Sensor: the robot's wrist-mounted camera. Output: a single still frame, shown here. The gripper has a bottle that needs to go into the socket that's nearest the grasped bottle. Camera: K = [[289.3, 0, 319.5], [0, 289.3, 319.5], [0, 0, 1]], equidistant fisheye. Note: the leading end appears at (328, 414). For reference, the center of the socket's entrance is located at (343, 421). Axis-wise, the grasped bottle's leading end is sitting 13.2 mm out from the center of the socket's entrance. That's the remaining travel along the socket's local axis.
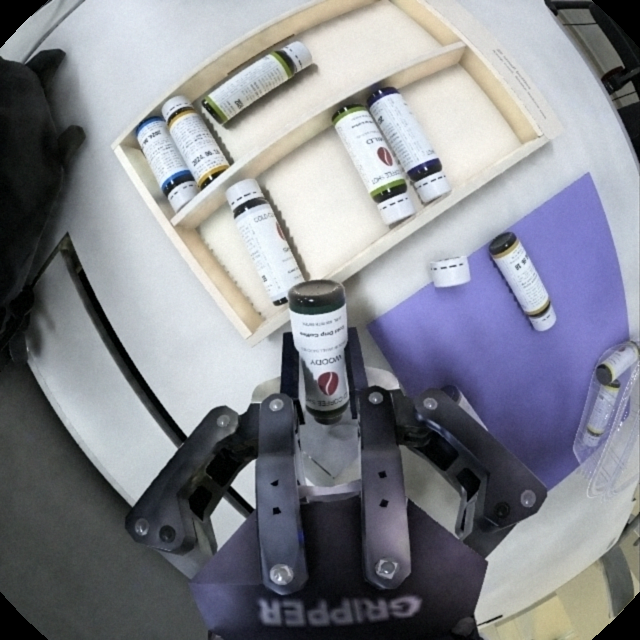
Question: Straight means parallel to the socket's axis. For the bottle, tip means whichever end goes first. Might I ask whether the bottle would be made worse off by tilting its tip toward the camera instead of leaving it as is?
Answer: Yes

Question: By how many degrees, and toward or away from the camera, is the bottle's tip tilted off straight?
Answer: 3 degrees, toward the camera.

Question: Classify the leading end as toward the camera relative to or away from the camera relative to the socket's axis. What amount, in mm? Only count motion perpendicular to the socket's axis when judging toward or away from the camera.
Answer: toward, 5 mm
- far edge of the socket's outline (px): (341, 406)
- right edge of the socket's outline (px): (365, 419)
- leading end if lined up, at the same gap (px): (342, 406)
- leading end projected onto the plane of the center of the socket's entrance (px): (330, 429)
